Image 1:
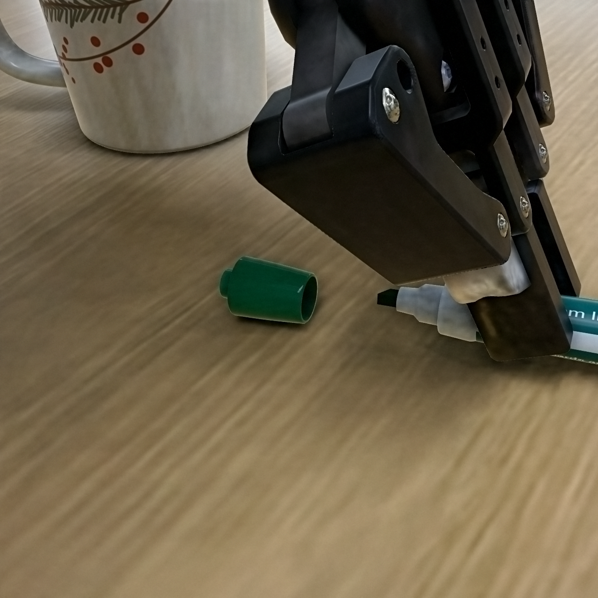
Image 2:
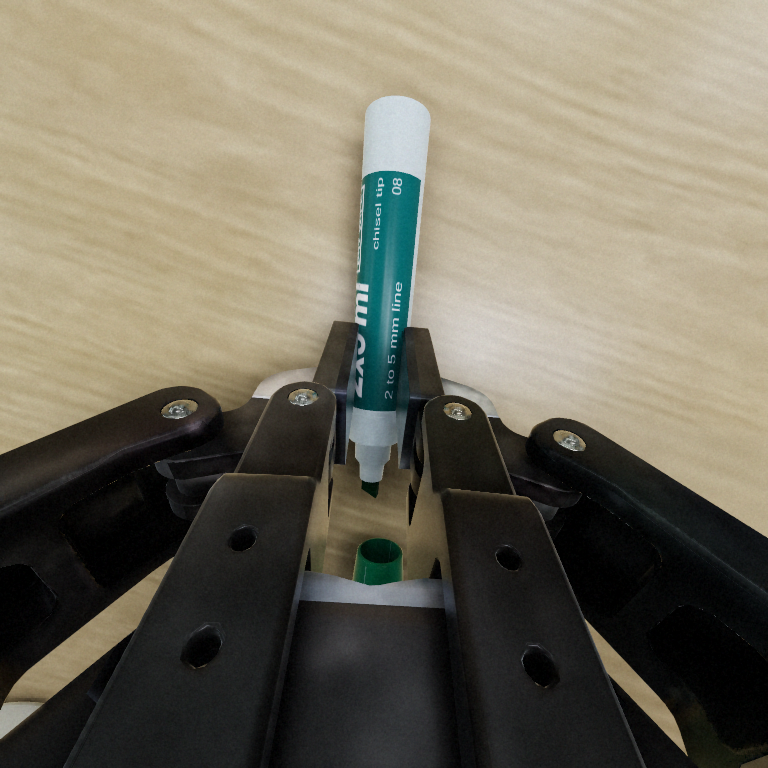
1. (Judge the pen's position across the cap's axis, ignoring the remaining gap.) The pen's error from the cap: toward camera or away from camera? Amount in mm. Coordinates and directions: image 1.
Away from camera, 1.6 mm.

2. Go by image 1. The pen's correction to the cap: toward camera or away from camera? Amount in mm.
Toward camera, 1.6 mm.

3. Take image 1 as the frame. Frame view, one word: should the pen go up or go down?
down

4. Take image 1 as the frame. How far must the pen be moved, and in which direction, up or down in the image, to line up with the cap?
4.3 mm down

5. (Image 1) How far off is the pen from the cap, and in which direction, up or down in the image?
4.3 mm up
